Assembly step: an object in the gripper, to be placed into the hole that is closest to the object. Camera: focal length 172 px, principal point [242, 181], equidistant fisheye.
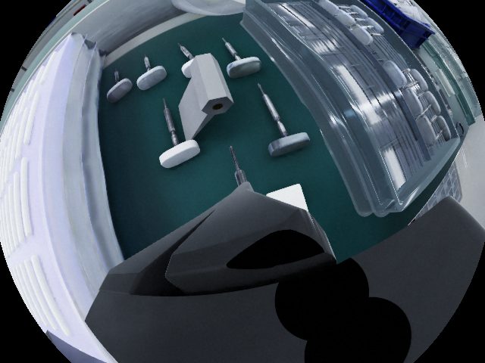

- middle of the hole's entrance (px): [217, 106]
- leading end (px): [230, 146]
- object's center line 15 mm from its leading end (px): [237, 166]
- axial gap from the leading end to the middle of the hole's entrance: 30 mm
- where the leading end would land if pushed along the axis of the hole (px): [218, 109]
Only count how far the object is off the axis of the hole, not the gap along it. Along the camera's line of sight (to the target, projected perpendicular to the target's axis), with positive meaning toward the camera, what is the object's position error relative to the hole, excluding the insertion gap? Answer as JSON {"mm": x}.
{"mm": -4}
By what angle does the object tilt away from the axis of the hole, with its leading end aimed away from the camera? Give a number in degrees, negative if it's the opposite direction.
12
